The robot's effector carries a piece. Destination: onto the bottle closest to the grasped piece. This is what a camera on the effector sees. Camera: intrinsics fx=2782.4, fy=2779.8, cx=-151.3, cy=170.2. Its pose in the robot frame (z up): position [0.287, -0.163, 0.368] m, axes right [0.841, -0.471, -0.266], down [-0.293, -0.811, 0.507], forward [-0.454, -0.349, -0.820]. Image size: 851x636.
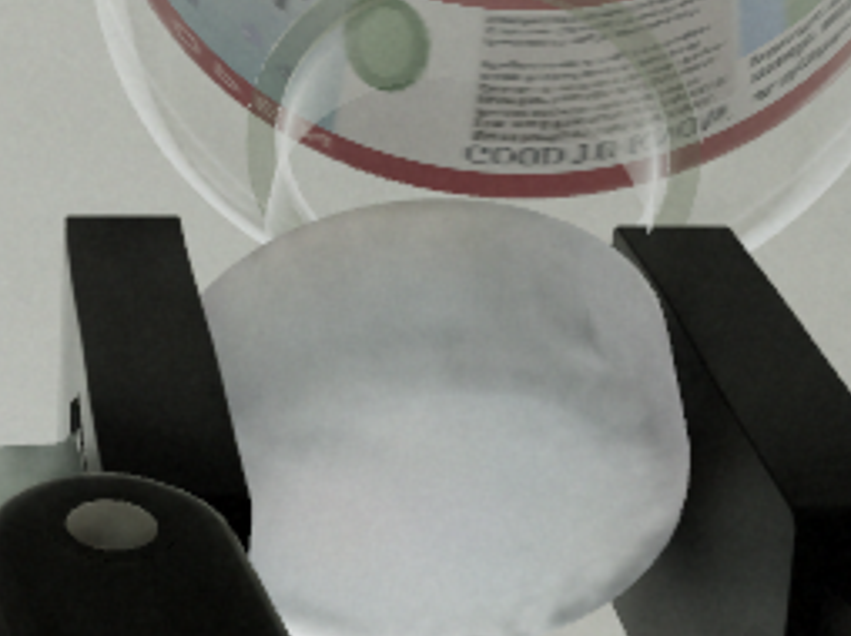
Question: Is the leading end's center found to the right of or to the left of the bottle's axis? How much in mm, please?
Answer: 1.1 mm left

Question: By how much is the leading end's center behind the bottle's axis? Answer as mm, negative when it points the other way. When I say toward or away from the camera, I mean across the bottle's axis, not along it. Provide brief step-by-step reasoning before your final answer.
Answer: Leading end at [412, 363], bottle at [453, 243]
Gap along the axis ≈ 8.2 mm
Pushed straight on, it lands at [425, 287]
Its miss has a component of 47.6 px away from the viewer
Scale that way ≈ 14.07 px/mm
Offset = 47.6 / 14.07 = 3.4 mm
Final answer: 3.4

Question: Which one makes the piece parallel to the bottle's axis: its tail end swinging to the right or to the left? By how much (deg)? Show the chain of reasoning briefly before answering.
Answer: Leading end at [412, 363]
10 mm back along its center line: [433, 501]
If it were straight, that would be at [394, 466]
The difference has a component of 44.6 px to the right
At about 18.66 px/mm, that's 44.6 / 18.66 = 2.4 mm
Its tail end leans asin(2.4 / 10) = 14° that way, so its leading end points to the left
Final answer: 14 deg left

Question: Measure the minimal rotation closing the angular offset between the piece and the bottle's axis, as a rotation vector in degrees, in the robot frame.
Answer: [-19, -5, 0]

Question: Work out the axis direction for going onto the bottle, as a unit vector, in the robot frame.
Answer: [0.00, 0.00, -1.00]

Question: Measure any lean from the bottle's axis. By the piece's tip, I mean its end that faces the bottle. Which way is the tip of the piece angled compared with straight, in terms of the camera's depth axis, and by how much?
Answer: Toward the camera, 14°

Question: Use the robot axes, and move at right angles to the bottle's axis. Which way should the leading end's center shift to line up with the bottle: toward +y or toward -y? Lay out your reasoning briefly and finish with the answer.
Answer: Move to the right ≈ 1.1 mm, along [0.86, -0.51, 0.00]
Move away from the viewer ≈ -3.4 mm, along [-0.51, -0.86, 0.00]
y: 1.1 × -0.51 + -3.4 × -0.86 = 2.4 mm
Final answer: +y

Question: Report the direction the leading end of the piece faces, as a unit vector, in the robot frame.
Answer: [-0.09, 0.32, -0.94]
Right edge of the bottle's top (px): [648, 276]
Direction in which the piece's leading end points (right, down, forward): [0.03, -0.71, 0.70]
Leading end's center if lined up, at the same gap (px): [440, 319]
